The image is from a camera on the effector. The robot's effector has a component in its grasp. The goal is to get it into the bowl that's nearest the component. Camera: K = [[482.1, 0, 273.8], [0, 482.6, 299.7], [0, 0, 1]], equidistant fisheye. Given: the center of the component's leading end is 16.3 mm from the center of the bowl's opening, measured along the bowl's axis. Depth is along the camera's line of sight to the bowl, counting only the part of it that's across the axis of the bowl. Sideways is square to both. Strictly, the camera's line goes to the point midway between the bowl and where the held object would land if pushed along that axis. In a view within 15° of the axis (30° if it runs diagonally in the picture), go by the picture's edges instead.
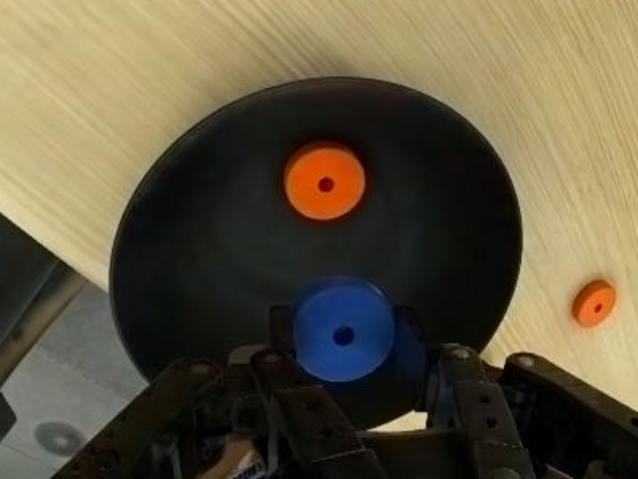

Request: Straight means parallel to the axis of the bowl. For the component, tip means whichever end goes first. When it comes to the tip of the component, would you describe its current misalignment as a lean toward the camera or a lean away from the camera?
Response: Away

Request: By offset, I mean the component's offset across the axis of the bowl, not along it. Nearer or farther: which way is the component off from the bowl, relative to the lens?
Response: Nearer
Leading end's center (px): [339, 323]
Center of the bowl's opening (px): [331, 301]
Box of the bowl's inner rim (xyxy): [115, 83, 518, 439]
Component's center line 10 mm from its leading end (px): [343, 335]
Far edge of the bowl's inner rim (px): [376, 425]
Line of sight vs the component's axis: 27°
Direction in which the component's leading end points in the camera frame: [-0.04, -0.37, 0.93]
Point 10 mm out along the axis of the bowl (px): [336, 316]
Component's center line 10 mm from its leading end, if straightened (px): [345, 340]
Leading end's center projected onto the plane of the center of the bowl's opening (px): [329, 298]
